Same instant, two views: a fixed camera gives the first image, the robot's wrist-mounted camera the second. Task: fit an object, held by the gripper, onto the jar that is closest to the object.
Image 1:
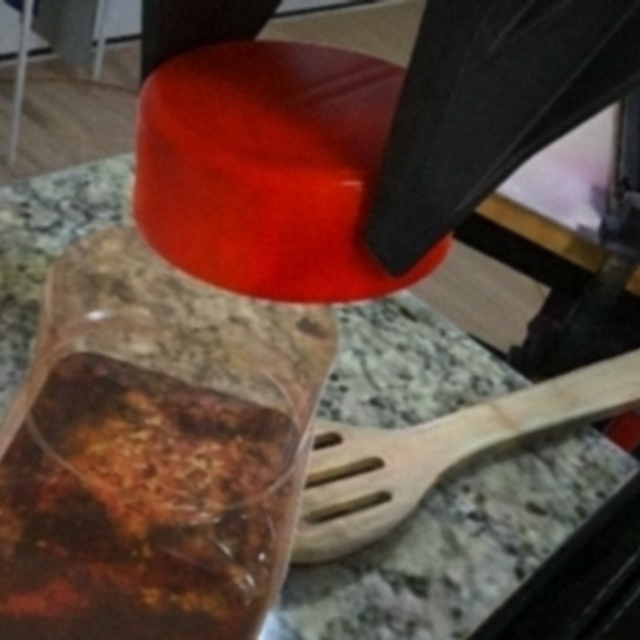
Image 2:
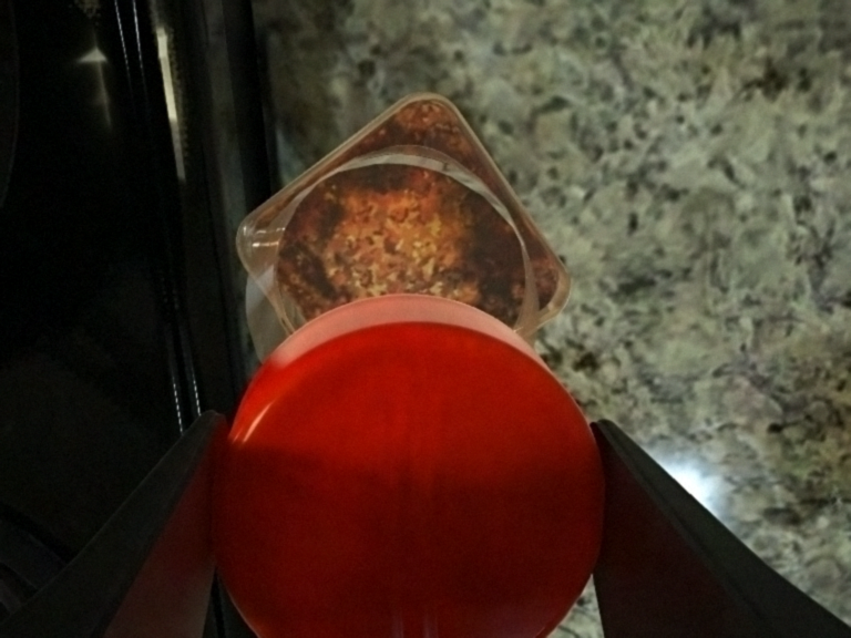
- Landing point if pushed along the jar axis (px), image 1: [277, 264]
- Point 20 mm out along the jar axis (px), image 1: [223, 208]
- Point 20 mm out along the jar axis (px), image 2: [379, 351]

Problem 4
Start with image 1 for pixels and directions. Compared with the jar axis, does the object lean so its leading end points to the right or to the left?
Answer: Right

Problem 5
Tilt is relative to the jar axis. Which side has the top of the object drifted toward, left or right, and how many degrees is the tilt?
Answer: Left, 10°
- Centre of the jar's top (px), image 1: [196, 305]
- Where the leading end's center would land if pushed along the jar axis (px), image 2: [408, 432]

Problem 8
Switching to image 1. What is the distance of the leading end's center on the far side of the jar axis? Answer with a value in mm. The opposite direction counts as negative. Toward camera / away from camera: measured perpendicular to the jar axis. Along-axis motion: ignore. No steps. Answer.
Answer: +19

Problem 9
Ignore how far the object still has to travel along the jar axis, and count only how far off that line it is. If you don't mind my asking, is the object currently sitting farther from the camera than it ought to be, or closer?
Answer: farther
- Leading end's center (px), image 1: [293, 214]
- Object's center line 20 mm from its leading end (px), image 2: [413, 517]
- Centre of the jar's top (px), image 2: [391, 313]
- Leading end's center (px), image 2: [404, 462]
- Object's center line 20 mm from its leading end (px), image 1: [305, 110]
